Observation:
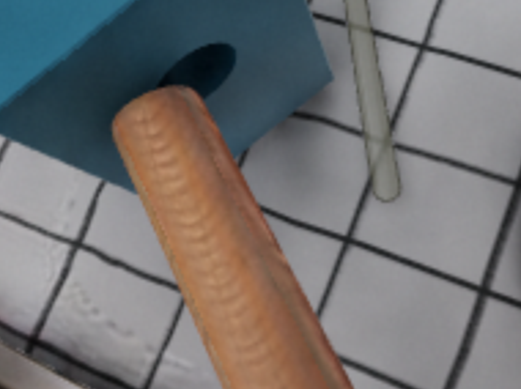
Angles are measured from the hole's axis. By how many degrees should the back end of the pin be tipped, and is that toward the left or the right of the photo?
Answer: 10°, toward the right.
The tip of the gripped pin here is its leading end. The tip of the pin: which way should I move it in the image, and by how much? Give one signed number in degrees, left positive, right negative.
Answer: 10°
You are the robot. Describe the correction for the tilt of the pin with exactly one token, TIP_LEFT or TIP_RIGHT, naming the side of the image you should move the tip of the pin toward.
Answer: TIP_LEFT
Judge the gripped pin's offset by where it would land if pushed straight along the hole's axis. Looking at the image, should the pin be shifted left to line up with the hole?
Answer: No
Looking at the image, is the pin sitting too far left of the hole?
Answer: Yes
